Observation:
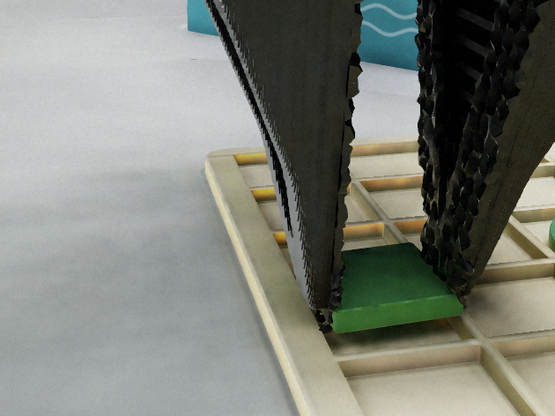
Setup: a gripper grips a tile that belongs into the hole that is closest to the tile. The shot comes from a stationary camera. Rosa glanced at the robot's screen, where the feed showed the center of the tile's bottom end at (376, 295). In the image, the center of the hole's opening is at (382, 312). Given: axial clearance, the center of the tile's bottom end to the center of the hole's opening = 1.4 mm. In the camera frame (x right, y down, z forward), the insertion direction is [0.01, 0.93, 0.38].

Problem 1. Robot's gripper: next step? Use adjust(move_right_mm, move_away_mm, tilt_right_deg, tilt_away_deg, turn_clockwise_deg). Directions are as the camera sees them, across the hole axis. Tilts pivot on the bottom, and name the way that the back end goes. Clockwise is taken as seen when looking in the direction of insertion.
adjust(1.4, -4.5, 1, 0, 4)
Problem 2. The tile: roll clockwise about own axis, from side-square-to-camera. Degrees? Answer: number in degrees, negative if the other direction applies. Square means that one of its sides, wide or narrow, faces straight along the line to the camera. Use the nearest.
-22
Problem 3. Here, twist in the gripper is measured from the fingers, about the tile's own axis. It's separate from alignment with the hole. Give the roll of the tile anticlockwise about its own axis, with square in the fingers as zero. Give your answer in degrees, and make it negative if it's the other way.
+5
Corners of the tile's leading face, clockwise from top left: (296, 277), (411, 261), (464, 315), (336, 334)
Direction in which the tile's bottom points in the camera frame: [0.02, 0.93, 0.37]
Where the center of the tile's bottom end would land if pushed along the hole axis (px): (376, 301)
